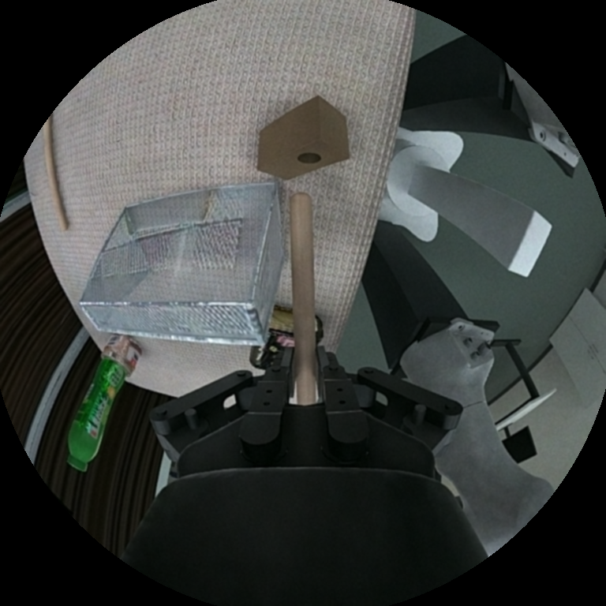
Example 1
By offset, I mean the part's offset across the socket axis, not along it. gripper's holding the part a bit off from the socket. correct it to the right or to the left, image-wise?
to the right

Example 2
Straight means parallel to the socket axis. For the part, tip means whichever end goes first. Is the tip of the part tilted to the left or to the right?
The tip is tilted to the left.

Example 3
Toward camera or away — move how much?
4.4 mm toward the camera.

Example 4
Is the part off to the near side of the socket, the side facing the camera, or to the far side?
far

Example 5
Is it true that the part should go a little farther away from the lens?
No
